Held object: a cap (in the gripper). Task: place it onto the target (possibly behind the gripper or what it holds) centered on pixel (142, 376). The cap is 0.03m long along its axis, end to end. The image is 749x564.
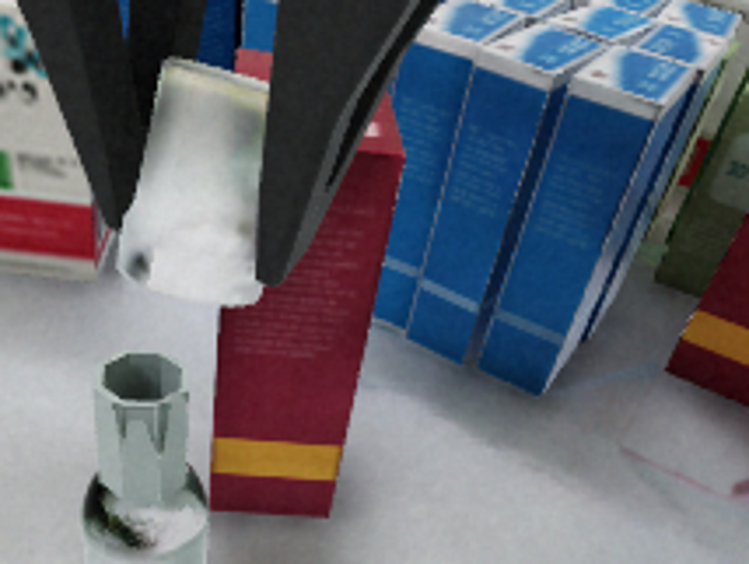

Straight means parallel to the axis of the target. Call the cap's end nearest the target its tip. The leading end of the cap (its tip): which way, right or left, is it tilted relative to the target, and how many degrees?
Left, 10°
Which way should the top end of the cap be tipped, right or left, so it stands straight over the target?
It should be tipped left.
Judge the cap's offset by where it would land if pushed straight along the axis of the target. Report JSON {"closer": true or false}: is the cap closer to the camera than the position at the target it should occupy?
{"closer": true}
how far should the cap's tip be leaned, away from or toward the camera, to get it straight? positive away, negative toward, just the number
+14°
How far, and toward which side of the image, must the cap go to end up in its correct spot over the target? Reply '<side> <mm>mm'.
left 7.6mm
